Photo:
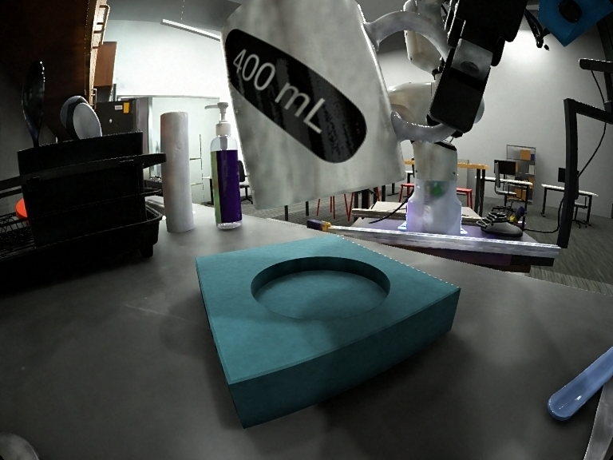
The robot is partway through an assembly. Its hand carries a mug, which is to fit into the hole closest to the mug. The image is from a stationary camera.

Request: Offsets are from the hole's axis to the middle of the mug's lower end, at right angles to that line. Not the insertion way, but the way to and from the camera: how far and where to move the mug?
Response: 2.7 mm farther from the camera

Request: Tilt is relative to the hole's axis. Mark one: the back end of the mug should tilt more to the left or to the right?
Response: right

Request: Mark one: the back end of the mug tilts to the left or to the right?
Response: left

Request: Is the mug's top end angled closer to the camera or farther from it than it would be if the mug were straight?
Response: It's angled farther from the camera.

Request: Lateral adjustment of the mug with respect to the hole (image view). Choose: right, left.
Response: Left

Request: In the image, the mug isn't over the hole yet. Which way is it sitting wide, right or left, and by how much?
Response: Right, 6.5 mm
